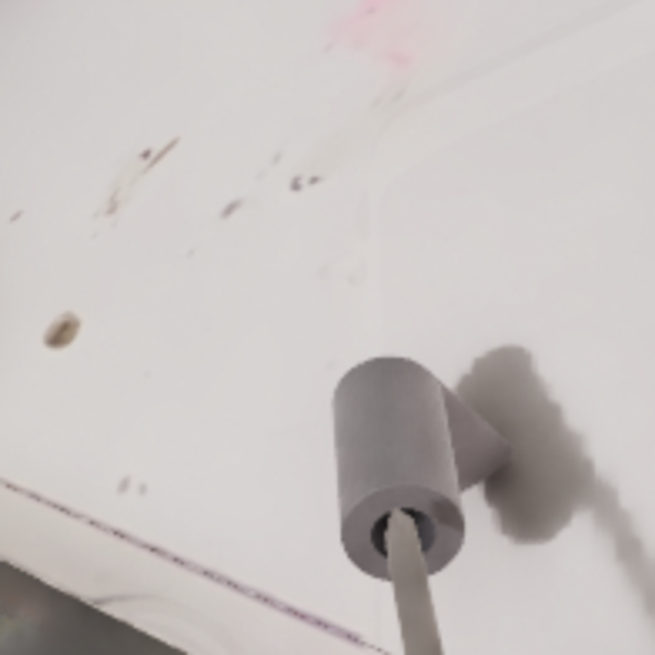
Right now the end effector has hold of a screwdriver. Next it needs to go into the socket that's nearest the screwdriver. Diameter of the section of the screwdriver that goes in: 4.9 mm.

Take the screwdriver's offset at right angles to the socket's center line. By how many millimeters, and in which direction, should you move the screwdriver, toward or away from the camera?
9 mm away from the camera

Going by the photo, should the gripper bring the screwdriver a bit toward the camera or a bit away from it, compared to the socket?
A bit away from the camera, 9 mm.

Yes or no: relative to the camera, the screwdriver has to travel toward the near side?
No

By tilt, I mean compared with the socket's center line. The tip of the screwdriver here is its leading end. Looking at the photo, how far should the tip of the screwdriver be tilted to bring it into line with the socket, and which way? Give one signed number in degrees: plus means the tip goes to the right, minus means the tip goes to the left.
3°

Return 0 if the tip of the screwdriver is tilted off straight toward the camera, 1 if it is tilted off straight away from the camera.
0

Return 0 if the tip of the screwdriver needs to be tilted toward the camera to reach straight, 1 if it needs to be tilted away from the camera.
1

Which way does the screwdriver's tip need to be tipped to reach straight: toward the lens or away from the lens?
Away from the lens, by 3°.
